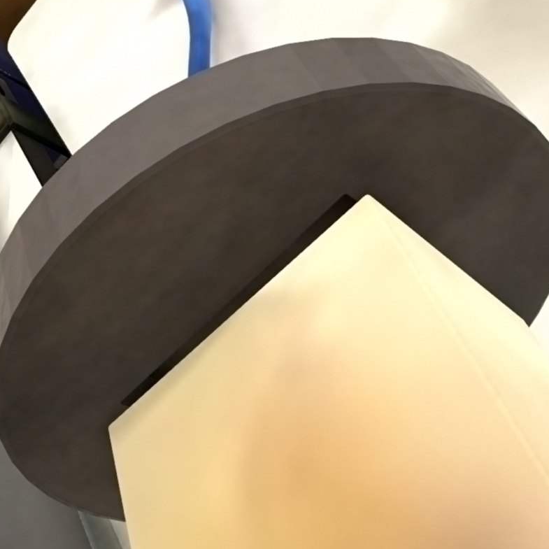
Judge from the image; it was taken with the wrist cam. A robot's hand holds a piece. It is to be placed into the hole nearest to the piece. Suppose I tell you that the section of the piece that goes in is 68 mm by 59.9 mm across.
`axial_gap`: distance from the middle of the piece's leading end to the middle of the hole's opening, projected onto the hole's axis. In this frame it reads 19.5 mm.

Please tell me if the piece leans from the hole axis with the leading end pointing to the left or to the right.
Right
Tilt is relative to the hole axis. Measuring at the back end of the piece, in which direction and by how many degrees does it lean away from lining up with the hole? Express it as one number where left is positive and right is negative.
+3°
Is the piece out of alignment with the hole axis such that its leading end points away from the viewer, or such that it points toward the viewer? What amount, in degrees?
4 deg away
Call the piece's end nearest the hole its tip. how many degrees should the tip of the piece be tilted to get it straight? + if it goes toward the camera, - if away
+4°
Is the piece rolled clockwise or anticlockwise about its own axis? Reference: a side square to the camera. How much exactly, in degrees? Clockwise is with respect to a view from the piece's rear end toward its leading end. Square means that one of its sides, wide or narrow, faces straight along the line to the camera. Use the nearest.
24 deg anticlockwise
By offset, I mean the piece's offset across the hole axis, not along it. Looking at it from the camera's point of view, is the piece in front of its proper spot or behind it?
front
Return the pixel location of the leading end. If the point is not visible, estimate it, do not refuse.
x=327, y=368
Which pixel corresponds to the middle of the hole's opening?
x=311, y=344
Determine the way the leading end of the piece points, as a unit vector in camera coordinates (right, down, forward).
[-0.32, -0.60, 0.74]
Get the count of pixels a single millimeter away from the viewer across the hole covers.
2.4
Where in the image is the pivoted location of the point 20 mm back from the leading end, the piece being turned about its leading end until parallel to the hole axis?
x=370, y=448
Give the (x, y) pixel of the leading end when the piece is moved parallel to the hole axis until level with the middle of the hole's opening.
x=292, y=301
